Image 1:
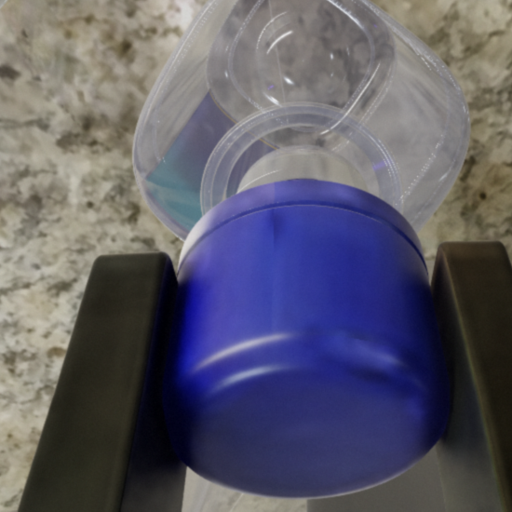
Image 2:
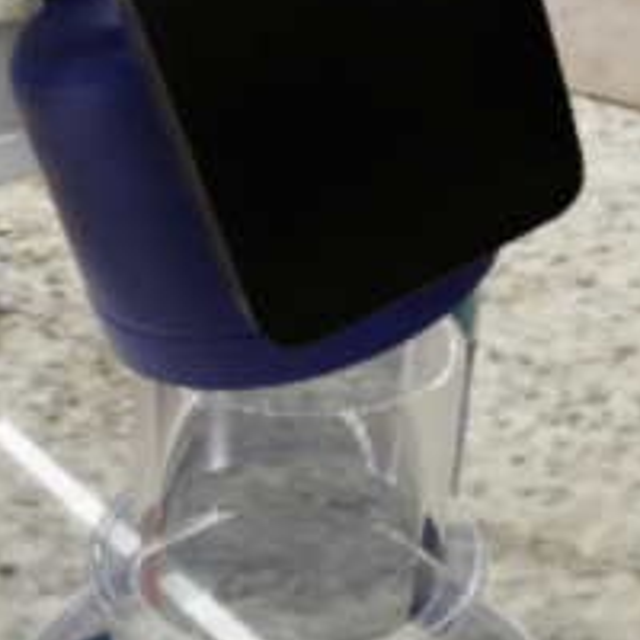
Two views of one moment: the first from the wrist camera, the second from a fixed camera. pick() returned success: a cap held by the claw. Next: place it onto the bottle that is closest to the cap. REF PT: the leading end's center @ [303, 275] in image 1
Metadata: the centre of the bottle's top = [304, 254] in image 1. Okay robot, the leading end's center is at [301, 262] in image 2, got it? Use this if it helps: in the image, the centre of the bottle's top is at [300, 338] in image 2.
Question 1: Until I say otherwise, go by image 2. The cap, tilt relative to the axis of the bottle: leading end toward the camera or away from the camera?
away
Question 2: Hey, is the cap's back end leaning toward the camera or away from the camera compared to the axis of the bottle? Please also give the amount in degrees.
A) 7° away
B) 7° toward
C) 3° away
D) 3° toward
B
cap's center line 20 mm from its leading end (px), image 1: [306, 412]
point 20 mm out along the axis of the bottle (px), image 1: [304, 334]
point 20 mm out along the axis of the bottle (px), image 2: [305, 75]
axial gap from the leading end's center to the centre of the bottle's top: 6 mm
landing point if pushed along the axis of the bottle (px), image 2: [299, 338]
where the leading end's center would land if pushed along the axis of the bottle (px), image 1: [303, 254]
